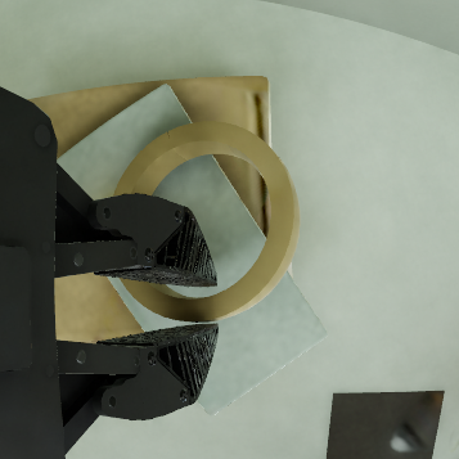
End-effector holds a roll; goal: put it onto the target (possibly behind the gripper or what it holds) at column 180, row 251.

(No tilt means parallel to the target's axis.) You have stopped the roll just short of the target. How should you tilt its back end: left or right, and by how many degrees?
Right, 17°
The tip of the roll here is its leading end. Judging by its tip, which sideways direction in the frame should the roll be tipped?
Left
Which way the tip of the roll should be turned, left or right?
It should be turned to the left.
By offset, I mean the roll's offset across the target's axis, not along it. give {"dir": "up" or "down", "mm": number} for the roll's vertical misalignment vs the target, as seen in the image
{"dir": "up", "mm": 13.6}
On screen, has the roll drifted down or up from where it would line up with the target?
Up
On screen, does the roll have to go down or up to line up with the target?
Down
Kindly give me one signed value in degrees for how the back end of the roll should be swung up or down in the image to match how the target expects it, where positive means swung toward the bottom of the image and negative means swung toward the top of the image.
+8°
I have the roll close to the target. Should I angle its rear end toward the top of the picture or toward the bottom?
Bottom
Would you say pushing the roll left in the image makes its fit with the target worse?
No
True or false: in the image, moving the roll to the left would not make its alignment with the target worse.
True
